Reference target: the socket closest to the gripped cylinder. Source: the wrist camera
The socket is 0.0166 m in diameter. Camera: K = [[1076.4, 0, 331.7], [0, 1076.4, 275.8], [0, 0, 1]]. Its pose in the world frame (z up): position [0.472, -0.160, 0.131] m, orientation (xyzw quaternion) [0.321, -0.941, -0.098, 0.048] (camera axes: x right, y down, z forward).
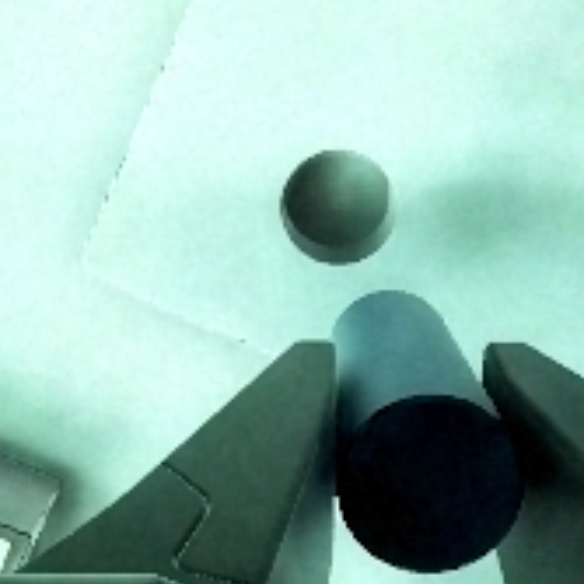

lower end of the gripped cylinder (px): [389, 349]
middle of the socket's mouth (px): [339, 207]
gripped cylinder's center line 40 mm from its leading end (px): [420, 451]
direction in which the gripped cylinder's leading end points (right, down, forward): [-0.02, -0.17, 0.99]
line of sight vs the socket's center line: 9°
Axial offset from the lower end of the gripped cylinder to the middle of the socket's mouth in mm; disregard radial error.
Unclear from nearly end-on: probably 12 to 29 mm. A look from the side would settle it.
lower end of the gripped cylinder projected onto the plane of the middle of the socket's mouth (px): [377, 308]
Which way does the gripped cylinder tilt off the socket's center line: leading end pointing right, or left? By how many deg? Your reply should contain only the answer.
0°
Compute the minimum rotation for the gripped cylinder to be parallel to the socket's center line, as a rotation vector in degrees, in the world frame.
[-2, -2, 0]
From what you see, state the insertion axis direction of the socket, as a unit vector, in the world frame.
[0.00, 0.00, -1.00]
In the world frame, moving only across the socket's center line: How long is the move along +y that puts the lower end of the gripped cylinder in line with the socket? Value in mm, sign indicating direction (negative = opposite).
-8.3
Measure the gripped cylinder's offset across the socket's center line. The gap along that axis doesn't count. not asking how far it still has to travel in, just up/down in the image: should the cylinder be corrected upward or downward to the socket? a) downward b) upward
b
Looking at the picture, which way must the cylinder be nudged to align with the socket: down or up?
Up
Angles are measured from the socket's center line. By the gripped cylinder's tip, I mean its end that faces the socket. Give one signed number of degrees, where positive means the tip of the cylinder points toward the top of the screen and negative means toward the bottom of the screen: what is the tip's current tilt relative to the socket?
-3
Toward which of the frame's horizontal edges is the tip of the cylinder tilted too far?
Toward the bottom edge
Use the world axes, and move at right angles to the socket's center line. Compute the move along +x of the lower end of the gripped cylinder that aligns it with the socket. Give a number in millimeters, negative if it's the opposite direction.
+13.7
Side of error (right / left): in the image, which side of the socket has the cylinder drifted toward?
Right
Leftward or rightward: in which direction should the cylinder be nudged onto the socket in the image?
Leftward
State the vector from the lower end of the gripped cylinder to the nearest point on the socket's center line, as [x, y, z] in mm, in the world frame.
[13.7, -8.3, 0.0]
